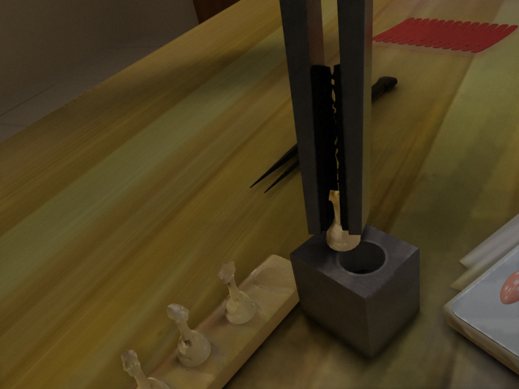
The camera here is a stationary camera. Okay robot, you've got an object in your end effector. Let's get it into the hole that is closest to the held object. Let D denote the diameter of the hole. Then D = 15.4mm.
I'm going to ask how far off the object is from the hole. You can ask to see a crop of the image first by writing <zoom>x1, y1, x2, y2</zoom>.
<zoom>270, 150, 410, 290</zoom>
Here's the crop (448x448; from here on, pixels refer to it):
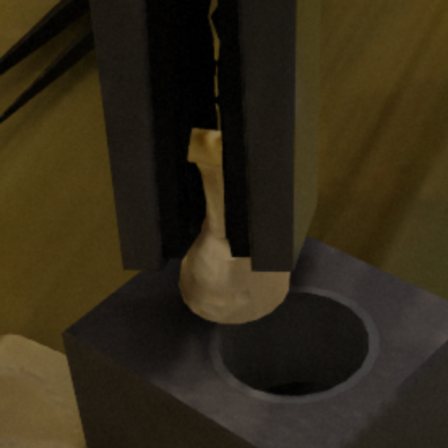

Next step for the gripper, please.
Swing the object's upper end 5° away from the viewer, pivoting on its lower end. Move the object 5 mm to the right and 9 mm toward the viewer. Then slide it straight in.
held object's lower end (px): (234, 283)
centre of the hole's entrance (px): (293, 342)
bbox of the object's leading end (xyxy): [180, 244, 290, 324]
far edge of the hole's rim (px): (286, 292)
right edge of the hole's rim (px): (369, 335)
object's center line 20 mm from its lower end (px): (212, 151)
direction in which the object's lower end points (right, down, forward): [0.23, 0.74, 0.63]

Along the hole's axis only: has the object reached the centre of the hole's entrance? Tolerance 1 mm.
yes
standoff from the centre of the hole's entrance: 1 mm
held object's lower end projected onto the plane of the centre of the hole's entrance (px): (235, 288)
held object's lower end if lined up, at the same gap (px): (292, 337)
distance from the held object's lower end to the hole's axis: 11 mm
